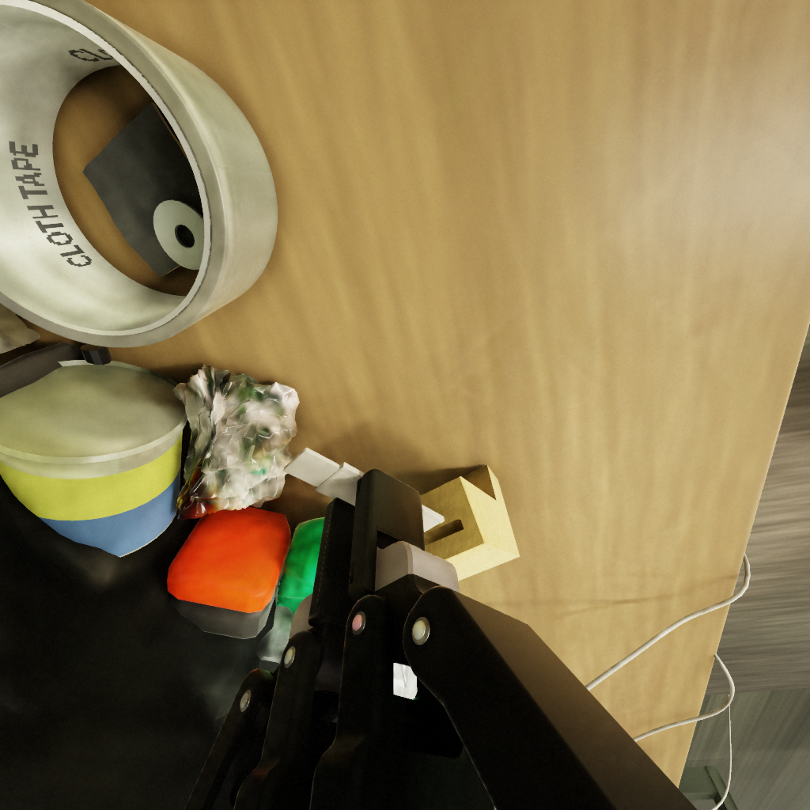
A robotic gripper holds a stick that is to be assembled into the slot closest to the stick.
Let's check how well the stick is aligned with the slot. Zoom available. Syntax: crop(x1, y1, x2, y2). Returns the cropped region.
crop(260, 410, 490, 640)
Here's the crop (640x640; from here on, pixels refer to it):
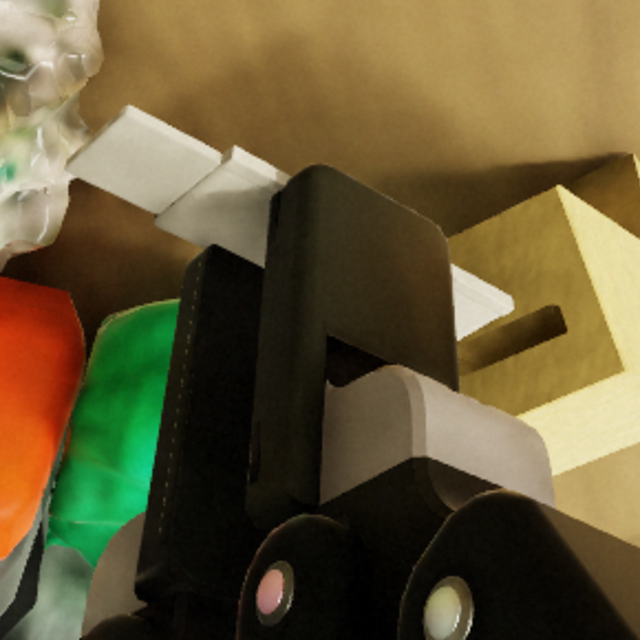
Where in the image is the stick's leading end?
(470, 328)
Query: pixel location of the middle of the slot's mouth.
(505, 341)
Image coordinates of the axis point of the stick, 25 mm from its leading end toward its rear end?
(321, 252)
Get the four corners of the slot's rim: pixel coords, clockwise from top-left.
(446, 350), (557, 300), (568, 331), (454, 381)
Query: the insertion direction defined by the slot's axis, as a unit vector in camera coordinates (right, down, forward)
[0.50, 0.40, 0.77]
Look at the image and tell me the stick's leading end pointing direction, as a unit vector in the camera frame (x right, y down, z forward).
[0.73, 0.51, 0.46]
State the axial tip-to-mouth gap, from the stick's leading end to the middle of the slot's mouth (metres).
0.0075 m
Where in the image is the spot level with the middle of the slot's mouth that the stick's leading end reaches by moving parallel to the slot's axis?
(495, 337)
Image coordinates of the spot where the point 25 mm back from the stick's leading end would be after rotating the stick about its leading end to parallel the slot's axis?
(368, 292)
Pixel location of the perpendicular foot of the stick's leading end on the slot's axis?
(480, 332)
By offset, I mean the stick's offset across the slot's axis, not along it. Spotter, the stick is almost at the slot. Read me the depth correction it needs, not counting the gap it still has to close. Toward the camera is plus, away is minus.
+1.6 mm
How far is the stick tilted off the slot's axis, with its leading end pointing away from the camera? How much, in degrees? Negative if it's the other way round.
-22.2
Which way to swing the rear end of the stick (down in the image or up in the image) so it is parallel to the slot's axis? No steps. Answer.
Down
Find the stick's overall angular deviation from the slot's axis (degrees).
22.9°
